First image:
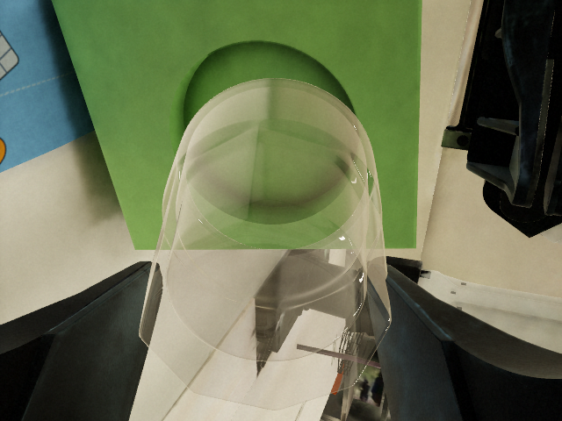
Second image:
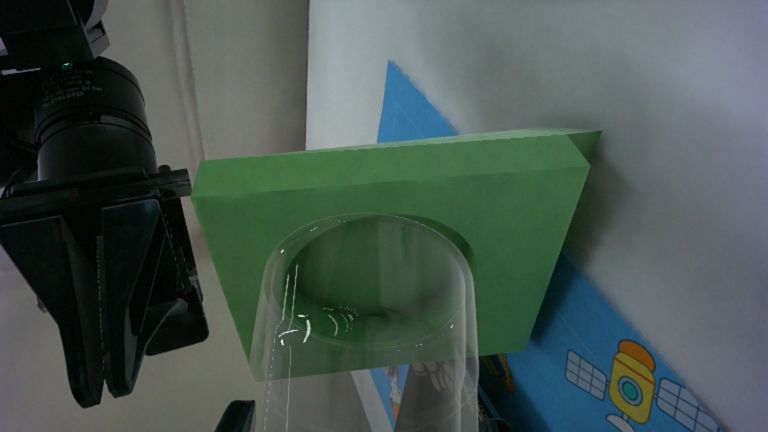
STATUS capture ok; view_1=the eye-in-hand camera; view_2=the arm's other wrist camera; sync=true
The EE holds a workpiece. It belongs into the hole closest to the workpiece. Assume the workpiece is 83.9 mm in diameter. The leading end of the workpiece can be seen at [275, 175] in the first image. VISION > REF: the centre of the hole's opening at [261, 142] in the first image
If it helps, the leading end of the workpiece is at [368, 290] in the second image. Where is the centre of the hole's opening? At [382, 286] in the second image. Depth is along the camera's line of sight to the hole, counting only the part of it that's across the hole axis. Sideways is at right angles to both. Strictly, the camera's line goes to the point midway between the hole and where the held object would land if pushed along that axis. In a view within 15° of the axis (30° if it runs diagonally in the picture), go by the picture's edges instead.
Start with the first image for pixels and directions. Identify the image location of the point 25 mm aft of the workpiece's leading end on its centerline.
[273, 204]
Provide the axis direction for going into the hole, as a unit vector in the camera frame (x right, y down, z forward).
[0.17, -0.49, 0.85]
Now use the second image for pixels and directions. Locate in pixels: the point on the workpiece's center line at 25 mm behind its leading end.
[365, 342]
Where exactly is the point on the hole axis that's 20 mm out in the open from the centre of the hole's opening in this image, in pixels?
[388, 324]
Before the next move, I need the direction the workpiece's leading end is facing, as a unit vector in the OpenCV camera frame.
[0.01, -0.65, 0.76]
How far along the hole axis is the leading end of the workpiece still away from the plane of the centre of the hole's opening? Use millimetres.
10.7 mm
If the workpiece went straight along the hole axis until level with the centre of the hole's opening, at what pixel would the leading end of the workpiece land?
[365, 270]
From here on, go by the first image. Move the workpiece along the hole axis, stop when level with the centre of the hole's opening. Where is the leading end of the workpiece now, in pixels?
[280, 165]
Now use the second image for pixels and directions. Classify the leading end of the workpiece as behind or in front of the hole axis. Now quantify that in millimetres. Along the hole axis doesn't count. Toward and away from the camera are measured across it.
12.2 mm in front
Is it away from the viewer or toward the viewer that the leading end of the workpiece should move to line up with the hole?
away
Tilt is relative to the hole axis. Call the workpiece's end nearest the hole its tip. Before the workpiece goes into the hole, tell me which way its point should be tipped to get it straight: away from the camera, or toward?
Toward
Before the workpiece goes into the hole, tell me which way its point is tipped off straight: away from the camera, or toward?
Away
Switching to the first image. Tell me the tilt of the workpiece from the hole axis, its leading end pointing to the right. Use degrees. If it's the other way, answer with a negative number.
-7.8
